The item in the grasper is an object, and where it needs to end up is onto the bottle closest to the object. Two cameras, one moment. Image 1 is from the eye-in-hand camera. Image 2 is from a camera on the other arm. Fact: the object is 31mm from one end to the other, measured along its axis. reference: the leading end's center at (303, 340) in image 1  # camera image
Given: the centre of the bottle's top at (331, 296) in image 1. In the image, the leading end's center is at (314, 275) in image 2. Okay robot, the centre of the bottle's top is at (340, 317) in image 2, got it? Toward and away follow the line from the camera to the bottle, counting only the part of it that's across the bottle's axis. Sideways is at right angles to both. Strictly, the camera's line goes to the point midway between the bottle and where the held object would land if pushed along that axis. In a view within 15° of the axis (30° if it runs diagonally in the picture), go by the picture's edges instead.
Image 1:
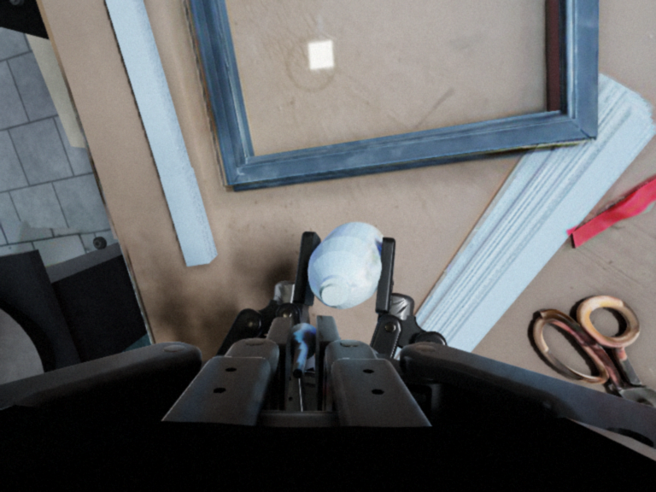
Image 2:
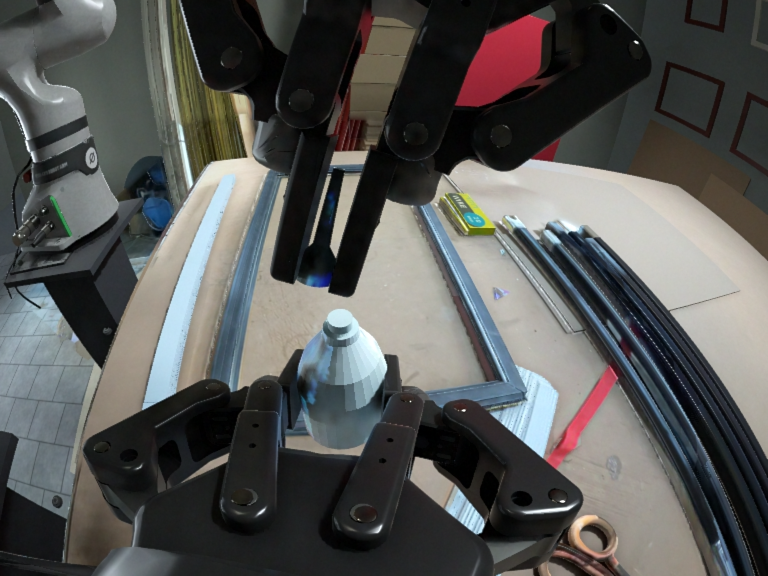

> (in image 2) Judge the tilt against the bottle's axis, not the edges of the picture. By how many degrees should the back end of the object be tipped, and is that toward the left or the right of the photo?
14°, toward the left.

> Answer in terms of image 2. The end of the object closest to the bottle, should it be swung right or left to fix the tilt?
It should be swung right.

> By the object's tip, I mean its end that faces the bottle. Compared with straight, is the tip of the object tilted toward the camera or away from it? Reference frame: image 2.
The tip is tilted 11° toward the camera.

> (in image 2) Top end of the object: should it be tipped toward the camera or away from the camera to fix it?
toward

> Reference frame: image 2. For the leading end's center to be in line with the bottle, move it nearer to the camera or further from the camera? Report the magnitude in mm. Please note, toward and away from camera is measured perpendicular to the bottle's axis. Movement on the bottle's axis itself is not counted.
further, 6.9 mm

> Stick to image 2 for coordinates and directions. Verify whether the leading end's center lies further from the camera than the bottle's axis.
no

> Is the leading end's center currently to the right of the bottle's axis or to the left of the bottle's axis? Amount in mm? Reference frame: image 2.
left, 7.1 mm
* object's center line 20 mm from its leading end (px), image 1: (299, 358)
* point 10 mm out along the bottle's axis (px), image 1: (326, 305)
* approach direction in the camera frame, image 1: [0.21, -0.27, 0.94]
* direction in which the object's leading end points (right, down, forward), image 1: [-0.01, -0.05, 1.00]
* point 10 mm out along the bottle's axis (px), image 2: (339, 296)
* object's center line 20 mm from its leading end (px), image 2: (328, 209)
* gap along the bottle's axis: 24.9 mm
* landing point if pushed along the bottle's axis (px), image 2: (320, 333)
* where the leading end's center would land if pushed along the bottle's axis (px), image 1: (318, 311)
